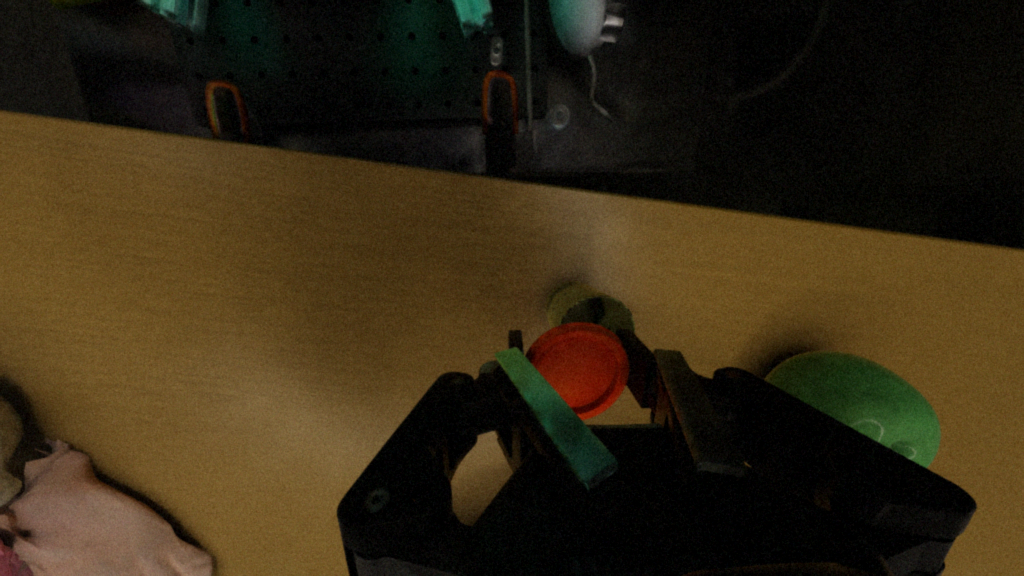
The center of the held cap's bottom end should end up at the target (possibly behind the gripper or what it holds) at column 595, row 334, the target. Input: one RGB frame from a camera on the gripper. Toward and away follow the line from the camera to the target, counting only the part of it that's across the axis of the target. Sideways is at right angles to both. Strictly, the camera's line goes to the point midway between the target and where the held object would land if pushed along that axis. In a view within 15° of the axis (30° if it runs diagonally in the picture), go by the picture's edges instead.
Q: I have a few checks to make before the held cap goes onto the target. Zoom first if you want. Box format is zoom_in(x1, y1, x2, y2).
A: zoom_in(420, 240, 670, 490)
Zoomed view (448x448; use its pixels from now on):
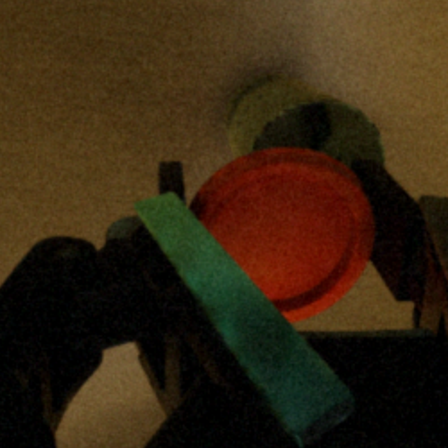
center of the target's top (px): [314, 169]
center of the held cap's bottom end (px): [276, 232]
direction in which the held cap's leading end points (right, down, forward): [-0.05, -0.31, 0.95]
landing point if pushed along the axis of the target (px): [258, 193]
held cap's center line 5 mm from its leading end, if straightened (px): [280, 241]
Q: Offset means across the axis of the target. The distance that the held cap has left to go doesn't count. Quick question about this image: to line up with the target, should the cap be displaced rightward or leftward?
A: It should be displaced rightward.
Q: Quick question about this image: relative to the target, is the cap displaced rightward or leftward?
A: It's displaced leftward.
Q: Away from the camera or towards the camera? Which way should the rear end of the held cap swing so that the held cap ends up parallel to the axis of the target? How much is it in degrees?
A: towards, 4°
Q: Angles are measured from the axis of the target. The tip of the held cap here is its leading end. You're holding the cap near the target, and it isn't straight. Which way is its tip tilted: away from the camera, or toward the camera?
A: toward
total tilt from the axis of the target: 4°
